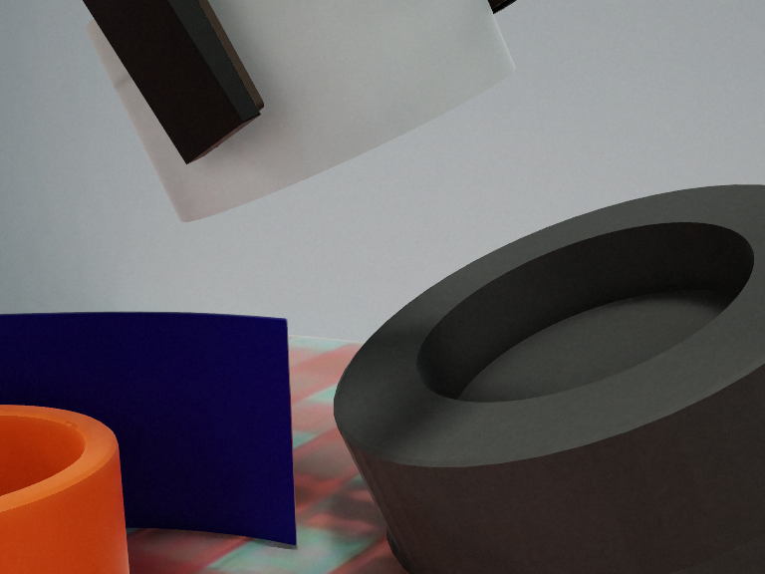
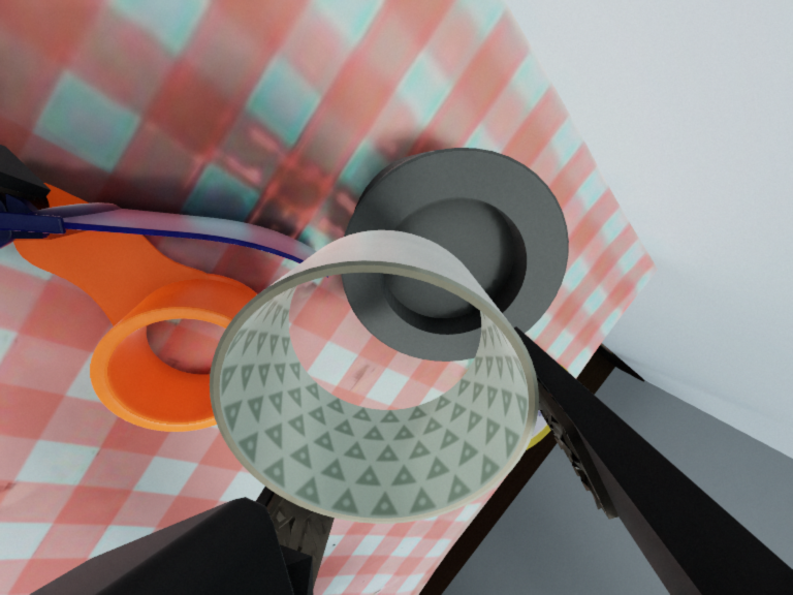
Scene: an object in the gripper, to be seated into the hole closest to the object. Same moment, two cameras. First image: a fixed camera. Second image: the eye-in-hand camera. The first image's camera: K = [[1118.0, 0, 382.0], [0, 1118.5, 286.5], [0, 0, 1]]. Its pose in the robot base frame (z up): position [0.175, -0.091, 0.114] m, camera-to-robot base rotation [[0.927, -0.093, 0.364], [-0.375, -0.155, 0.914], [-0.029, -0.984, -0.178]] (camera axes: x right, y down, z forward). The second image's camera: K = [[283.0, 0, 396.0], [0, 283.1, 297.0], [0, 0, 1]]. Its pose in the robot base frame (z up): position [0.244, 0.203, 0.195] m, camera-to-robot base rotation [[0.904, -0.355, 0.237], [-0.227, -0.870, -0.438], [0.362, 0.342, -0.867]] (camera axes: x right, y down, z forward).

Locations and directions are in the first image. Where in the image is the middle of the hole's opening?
(577, 304)
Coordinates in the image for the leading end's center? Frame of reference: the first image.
(346, 142)
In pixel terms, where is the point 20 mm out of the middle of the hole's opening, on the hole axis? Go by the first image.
(548, 230)
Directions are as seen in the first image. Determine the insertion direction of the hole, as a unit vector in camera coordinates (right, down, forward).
[0.39, 0.87, 0.31]
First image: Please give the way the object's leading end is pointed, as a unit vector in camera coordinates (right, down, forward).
[0.41, 0.89, 0.21]
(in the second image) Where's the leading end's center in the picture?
(384, 334)
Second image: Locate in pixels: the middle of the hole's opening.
(451, 274)
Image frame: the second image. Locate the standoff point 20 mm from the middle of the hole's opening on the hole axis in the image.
(457, 288)
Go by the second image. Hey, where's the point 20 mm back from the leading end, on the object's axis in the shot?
(380, 363)
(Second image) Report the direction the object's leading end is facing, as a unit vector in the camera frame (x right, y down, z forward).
[0.03, -0.36, 0.93]
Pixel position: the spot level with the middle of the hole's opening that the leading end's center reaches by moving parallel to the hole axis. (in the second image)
(391, 275)
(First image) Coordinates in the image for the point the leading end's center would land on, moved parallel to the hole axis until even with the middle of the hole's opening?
(447, 369)
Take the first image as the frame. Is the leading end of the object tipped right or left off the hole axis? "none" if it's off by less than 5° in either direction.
none
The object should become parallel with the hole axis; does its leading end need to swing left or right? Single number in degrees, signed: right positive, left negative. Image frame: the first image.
-1
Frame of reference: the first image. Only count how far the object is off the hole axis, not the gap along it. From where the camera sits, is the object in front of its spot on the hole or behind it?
in front
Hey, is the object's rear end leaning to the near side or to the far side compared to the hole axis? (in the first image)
Far side
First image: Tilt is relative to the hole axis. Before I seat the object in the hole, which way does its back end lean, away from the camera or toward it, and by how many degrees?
Away from the camera, by 6 degrees.
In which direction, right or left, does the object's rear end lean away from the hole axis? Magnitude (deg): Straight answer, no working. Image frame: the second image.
Right, 1°
